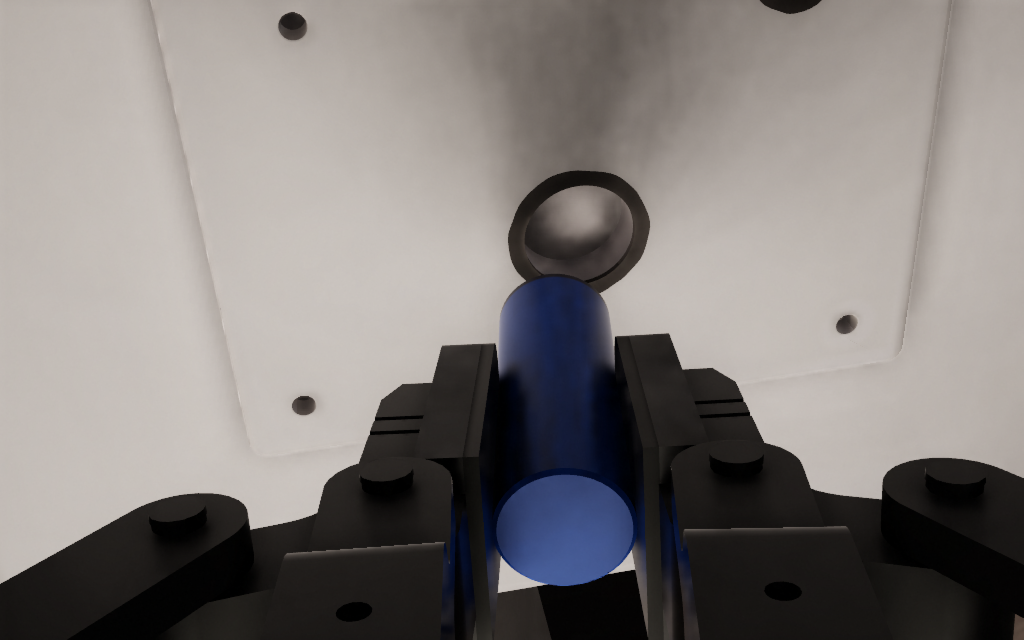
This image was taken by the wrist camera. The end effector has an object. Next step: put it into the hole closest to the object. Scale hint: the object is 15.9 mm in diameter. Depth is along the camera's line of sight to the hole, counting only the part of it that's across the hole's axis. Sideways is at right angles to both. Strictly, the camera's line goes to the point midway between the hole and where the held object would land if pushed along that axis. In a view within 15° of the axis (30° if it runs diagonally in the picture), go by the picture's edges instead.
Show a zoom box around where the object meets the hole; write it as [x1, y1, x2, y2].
[290, 70, 860, 640]
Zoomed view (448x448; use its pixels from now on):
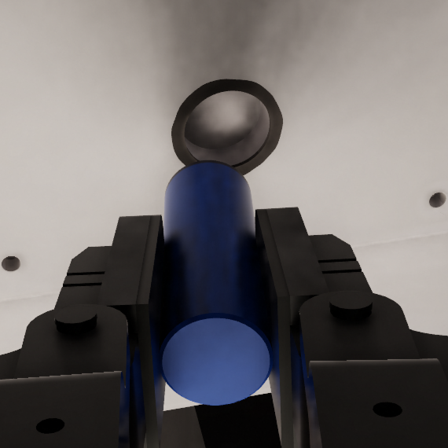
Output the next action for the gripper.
Swing the object's tail end 8 degrees to the right and 8 degrees further from the camera, pivoting on its leading end. Move the object 8.4 mm to the right and 3.4 mm nearer to the camera. Then push it straight in.
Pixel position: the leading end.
(207,198)
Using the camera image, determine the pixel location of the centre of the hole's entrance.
(227,130)
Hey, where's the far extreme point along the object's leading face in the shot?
(222,233)
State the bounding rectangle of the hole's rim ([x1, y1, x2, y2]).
[184, 90, 270, 168]
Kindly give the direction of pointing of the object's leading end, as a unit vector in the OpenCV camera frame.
[0.01, -0.46, 0.89]
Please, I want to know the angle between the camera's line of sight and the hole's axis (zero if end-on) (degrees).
31 degrees
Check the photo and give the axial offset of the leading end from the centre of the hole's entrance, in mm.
13.5 mm
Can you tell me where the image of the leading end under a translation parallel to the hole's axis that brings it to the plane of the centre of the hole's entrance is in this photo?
(193,161)
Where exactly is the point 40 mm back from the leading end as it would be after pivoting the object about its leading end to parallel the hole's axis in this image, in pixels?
(262,340)
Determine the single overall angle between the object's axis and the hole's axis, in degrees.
12 degrees
